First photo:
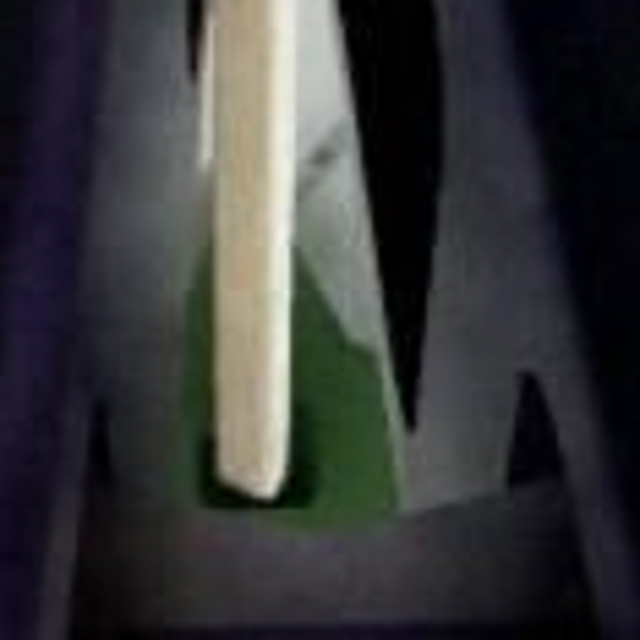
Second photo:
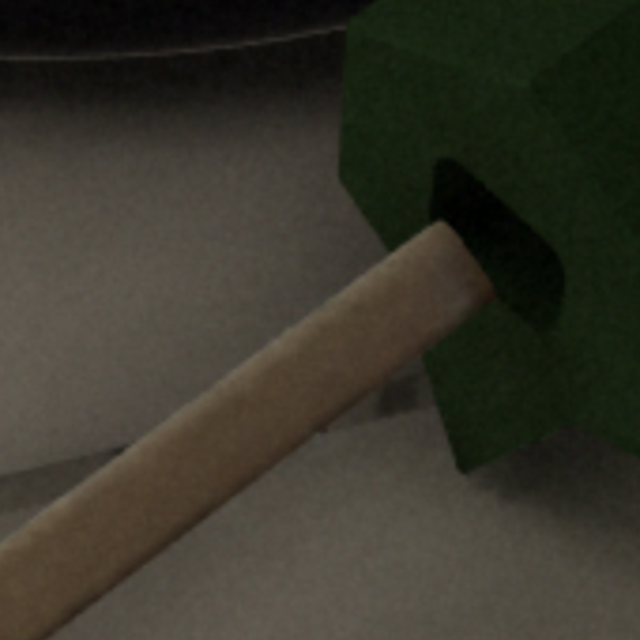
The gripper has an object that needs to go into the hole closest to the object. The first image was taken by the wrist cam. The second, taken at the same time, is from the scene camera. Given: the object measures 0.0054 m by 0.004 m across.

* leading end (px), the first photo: [252, 468]
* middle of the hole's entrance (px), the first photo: [258, 455]
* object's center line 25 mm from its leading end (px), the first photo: [252, 327]
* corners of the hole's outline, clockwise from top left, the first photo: [195, 405], [317, 400], [324, 507], [197, 512]
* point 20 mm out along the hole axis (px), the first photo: [258, 338]
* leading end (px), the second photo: [459, 264]
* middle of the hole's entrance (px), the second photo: [495, 246]
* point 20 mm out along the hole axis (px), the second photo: [237, 447]
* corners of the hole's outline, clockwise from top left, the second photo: [437, 143], [570, 262], [552, 347], [427, 232]
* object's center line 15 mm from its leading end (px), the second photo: [260, 413]
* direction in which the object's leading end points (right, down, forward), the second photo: [0.73, -0.55, 0.41]
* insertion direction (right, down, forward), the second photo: [0.73, -0.57, 0.38]
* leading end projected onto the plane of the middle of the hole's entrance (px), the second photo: [508, 226]
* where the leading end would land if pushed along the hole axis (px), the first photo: [252, 490]

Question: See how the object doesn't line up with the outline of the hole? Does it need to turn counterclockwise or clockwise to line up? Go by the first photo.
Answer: counterclockwise

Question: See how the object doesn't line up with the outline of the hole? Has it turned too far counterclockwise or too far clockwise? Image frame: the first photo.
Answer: clockwise

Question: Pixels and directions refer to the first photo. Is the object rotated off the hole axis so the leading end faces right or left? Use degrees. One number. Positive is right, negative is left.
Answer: 0

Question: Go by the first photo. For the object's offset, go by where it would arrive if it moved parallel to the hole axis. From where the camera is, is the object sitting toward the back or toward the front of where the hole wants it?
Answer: front

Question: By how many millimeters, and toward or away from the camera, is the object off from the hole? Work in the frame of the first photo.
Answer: 3.0 mm toward the camera.

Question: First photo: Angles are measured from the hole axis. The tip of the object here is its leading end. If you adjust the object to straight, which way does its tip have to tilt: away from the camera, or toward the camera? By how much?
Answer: Toward the camera, 2 degrees

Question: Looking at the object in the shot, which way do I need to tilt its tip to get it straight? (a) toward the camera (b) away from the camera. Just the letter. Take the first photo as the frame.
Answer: a

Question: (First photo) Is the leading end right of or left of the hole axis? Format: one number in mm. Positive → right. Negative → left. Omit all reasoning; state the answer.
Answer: -0.6

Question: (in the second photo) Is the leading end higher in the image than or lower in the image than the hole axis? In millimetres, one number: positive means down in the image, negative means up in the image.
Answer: -0.5
